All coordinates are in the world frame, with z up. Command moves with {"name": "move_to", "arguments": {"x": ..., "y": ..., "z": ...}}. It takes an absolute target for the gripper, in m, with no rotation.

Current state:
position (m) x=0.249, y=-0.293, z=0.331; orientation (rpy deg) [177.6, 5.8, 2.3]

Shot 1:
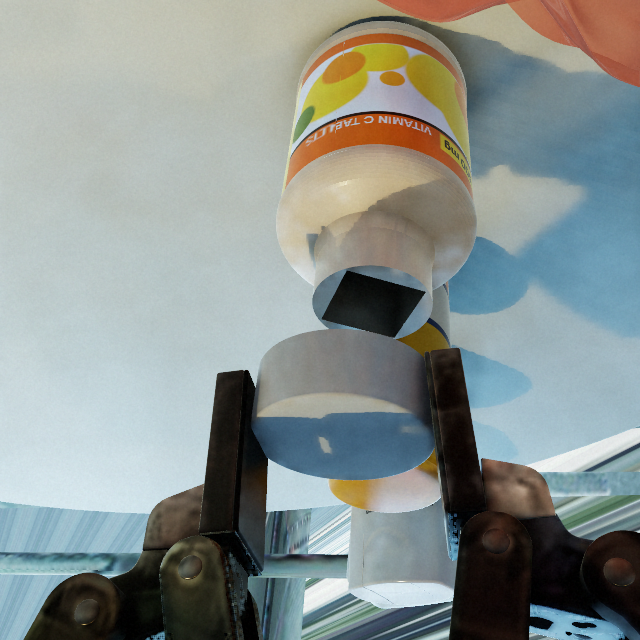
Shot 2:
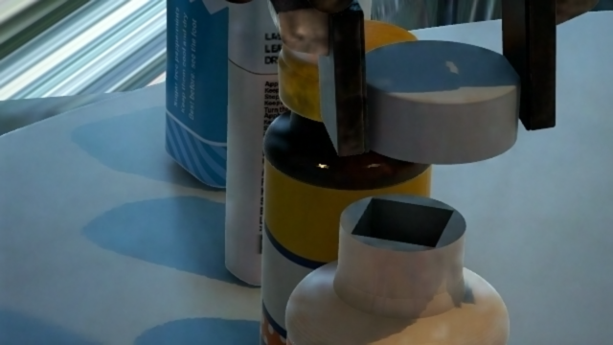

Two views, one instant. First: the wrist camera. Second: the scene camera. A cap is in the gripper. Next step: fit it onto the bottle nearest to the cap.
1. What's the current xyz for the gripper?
x=0.249, y=-0.293, z=0.331
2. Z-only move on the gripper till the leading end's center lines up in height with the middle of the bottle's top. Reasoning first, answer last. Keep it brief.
Now at x=0.249, y=-0.293, z=0.331
Move by x=0.000, y=0.000, z=-0.029
x: 0.249 + 0.000 = 0.249
y: -0.293 + 0.000 = -0.293
z: 0.331 - 0.029 = 0.302
So: {"name": "move_to", "arguments": {"x": 0.249, "y": -0.293, "z": 0.302}}
